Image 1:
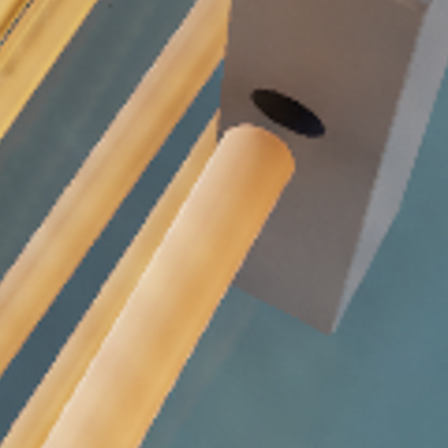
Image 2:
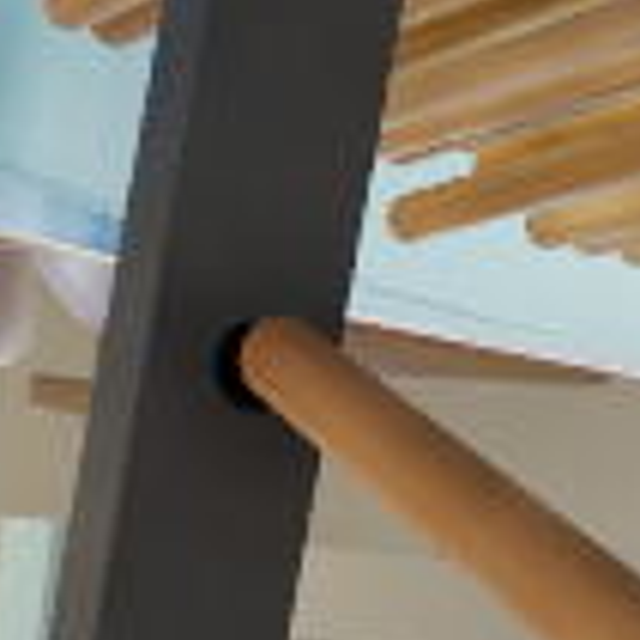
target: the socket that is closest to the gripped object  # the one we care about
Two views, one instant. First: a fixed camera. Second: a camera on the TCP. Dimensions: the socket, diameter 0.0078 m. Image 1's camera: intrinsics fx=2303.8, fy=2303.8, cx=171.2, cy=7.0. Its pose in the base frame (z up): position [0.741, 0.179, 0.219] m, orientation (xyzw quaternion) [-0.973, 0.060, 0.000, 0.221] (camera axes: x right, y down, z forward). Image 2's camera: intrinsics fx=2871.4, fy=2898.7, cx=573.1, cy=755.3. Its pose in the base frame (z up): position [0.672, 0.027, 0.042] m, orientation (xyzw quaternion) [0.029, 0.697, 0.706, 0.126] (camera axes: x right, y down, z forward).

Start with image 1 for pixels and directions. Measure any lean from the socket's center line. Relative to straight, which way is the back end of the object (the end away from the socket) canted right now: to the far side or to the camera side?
Camera side
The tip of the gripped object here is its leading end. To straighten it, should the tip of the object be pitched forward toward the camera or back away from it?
The tip should be pitched forward toward the camera.
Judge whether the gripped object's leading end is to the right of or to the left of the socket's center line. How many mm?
0.5 mm left
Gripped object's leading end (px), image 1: (261, 148)
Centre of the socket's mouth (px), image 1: (288, 113)
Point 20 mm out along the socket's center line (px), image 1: (186, 294)
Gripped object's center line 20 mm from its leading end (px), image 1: (166, 314)
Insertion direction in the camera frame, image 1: [0.48, -0.80, 0.37]
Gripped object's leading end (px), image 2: (280, 357)
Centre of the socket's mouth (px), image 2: (258, 365)
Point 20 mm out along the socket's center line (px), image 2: (328, 354)
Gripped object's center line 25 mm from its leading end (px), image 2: (350, 414)
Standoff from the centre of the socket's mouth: 4.1 mm
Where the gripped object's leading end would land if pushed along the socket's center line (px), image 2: (266, 359)
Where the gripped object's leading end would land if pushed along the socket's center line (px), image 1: (281, 113)
